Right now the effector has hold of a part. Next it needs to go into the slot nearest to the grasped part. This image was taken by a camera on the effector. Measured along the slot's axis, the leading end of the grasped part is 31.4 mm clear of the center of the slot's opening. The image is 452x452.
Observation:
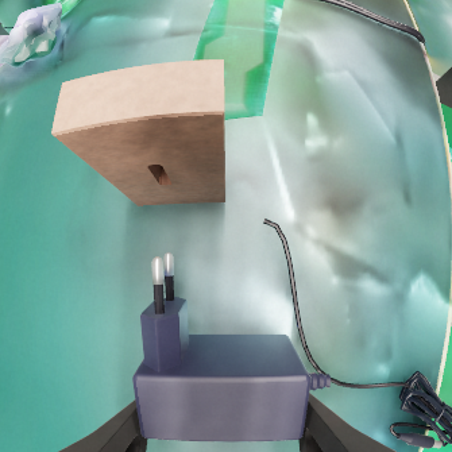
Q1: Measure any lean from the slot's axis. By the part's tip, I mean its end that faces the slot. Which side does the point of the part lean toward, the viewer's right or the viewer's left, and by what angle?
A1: The viewer's left, 2°
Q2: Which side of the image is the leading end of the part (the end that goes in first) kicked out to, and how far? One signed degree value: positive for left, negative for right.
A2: 2°
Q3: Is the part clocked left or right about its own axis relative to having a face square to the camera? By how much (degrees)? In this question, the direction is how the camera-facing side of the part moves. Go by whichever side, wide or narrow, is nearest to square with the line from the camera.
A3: Left, 12°
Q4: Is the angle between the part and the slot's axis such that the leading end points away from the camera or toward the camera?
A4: Toward
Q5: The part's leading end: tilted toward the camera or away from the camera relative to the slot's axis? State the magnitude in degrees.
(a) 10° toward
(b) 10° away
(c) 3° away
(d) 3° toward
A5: a
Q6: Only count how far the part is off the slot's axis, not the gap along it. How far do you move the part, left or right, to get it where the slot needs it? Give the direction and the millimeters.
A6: 1.5 mm left
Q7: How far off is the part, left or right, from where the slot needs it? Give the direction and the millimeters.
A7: 1.5 mm right
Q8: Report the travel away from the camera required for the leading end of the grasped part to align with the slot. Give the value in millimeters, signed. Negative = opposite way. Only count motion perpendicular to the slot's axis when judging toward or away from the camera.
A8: 4.6
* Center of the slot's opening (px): [160, 175]
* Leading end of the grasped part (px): [163, 254]
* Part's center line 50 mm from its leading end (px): [170, 380]
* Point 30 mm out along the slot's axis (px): [159, 251]
